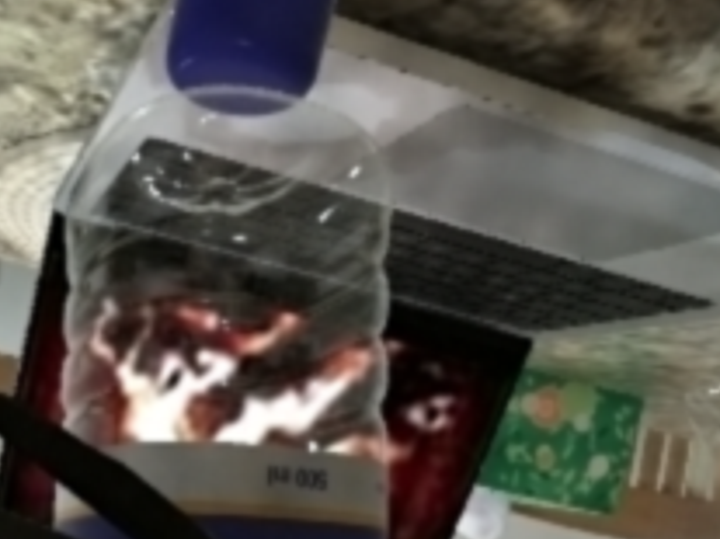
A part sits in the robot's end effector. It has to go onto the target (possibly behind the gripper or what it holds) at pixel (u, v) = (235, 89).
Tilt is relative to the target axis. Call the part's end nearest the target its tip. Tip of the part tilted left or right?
Left

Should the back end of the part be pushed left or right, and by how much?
Left, 10°

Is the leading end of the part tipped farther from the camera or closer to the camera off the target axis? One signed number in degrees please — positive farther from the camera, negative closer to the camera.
+9

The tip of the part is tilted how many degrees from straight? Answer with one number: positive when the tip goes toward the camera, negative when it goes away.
-9°

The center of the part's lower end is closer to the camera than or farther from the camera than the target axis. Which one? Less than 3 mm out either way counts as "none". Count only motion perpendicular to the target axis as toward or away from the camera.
Farther

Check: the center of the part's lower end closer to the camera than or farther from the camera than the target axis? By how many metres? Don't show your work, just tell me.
Farther, 0.0054 m

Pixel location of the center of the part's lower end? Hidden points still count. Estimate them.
(220, 160)

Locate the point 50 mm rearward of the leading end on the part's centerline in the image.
(214, 393)

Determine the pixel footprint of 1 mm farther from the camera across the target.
2.4

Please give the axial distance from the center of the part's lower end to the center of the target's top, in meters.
0.0118 m

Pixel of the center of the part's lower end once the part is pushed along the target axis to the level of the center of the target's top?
(233, 102)
